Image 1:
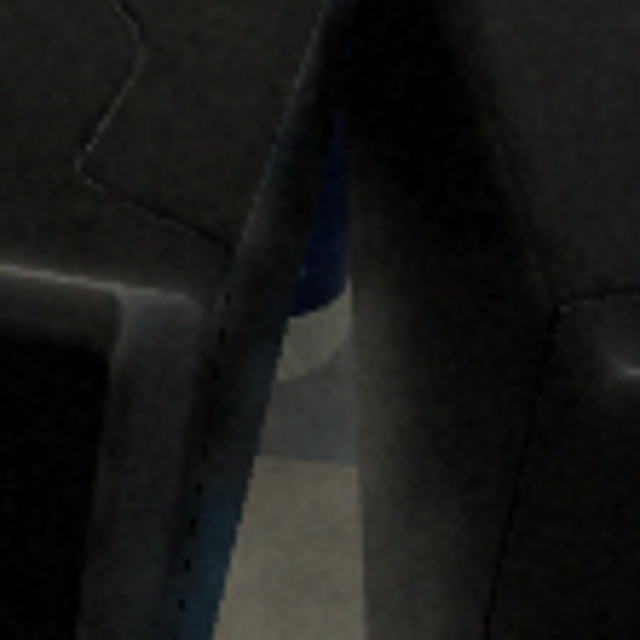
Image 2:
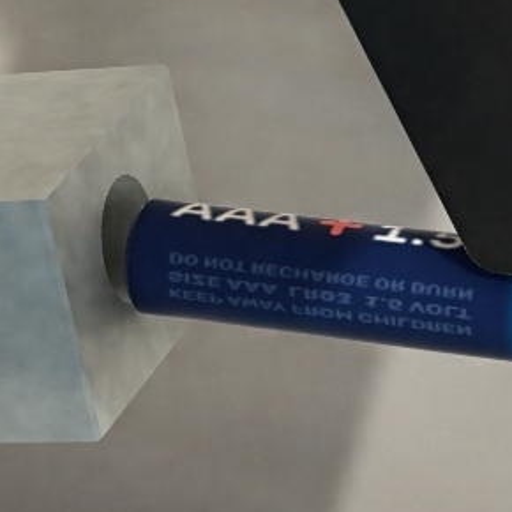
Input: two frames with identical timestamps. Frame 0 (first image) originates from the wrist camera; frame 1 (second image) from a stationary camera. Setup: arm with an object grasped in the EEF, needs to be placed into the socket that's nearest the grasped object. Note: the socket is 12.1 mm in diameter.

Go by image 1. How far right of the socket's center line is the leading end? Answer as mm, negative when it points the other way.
0.2
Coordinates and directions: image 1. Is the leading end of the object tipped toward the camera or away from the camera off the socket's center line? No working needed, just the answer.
toward
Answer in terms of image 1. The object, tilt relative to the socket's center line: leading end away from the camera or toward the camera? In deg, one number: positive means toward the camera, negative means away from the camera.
9
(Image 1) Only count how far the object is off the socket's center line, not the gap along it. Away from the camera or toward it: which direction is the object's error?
Away from the camera.
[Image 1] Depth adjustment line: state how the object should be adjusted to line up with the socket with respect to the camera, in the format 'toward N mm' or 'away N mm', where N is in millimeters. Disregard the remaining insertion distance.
toward 1.6 mm
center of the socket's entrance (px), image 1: [257, 290]
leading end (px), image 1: [268, 255]
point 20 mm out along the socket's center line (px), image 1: [298, 70]
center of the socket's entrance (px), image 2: [128, 238]
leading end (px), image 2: [143, 255]
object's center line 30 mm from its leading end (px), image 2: [451, 293]
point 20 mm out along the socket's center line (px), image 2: [327, 231]
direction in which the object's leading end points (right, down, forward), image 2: [-0.91, -0.09, 0.41]
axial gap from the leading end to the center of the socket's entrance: 1.3 mm
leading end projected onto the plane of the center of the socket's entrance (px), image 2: [130, 255]
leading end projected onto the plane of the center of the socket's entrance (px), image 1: [265, 269]
